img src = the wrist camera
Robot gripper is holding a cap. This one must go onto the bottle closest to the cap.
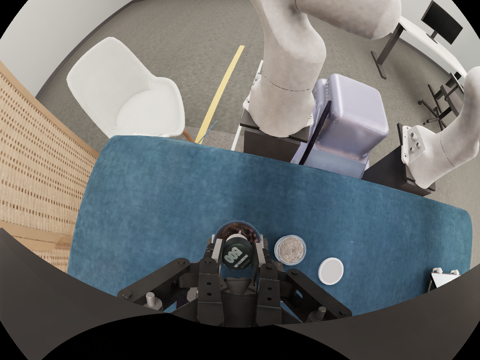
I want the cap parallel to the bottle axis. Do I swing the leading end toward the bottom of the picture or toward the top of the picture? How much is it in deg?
down, 23°
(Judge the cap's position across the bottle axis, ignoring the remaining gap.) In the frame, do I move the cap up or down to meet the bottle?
up
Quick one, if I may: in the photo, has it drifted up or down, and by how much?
Down, 4.5 mm
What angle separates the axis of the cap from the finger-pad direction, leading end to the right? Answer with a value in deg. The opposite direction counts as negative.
0
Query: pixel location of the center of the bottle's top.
(236, 245)
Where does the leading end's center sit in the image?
(237, 250)
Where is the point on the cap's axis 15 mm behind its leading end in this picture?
(237, 257)
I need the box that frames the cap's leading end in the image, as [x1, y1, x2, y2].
[222, 236, 252, 262]
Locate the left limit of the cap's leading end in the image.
(222, 250)
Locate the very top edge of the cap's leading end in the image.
(237, 236)
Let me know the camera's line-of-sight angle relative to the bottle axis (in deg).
1°
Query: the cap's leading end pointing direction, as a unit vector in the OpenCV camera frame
[-0.01, -0.08, 1.00]
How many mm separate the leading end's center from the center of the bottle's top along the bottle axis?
Unclear when looking along the axis: probably 0 to 14 mm. A side view would help.
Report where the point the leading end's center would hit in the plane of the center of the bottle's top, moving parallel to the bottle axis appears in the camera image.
(237, 249)
